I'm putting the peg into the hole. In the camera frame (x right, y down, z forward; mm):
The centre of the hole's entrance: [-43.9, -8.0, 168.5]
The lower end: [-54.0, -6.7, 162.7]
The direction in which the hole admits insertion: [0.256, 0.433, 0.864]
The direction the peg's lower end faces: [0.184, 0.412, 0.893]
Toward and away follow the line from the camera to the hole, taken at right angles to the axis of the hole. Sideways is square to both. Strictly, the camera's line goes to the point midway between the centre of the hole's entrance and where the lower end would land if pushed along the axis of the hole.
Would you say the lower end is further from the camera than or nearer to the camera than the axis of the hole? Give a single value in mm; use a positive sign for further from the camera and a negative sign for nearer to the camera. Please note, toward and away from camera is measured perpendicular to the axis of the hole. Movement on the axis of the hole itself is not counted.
4
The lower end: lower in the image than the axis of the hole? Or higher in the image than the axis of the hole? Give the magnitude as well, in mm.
Lower, 9 mm
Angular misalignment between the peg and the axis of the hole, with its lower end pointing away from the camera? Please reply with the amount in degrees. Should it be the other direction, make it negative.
4.3
